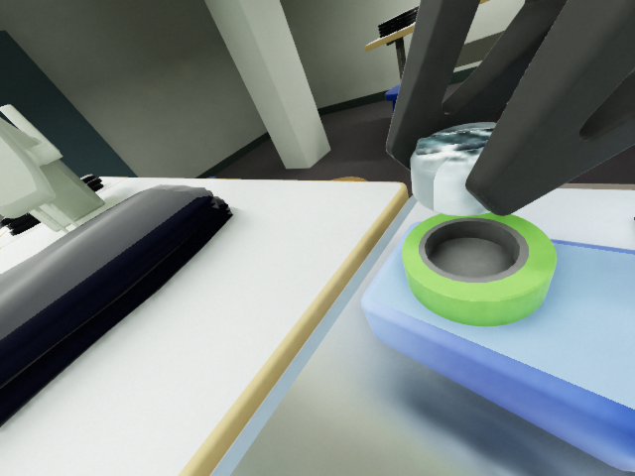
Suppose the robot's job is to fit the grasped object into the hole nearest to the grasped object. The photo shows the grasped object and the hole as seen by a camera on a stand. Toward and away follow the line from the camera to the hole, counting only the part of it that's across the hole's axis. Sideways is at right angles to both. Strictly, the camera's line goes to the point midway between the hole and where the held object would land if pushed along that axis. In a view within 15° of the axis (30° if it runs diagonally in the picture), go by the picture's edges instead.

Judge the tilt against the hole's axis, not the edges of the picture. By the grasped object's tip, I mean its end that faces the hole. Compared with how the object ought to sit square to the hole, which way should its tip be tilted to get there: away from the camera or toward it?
Toward it
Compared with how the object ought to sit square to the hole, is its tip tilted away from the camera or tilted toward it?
Away from the camera
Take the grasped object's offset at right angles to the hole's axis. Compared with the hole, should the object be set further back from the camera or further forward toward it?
Further back
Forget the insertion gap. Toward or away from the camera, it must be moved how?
Away from the camera
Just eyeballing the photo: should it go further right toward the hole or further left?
It should go further right.
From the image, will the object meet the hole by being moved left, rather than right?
No
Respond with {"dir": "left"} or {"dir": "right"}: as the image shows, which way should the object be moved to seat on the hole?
{"dir": "right"}
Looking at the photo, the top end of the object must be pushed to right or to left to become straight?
left
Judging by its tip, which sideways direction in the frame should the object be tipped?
Right
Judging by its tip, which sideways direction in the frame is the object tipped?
Left
